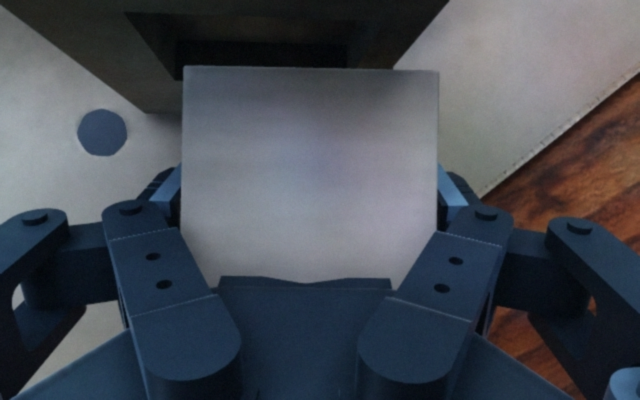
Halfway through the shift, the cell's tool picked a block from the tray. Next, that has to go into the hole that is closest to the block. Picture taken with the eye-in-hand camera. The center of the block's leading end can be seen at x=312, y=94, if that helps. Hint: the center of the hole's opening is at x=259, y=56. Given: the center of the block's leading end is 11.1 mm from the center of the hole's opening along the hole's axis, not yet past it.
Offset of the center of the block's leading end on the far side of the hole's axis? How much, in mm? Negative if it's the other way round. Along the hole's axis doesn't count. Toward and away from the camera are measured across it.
-1.1
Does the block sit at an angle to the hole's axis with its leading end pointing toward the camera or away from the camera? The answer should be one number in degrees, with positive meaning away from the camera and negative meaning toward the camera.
-1
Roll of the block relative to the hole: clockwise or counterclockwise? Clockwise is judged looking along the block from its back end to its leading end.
counterclockwise
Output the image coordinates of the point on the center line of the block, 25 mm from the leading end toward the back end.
x=311, y=181
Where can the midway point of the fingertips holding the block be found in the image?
x=311, y=184
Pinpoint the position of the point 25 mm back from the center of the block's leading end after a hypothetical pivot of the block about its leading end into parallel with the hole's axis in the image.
x=312, y=181
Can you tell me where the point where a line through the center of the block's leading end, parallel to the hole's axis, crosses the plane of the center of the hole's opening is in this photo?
x=313, y=56
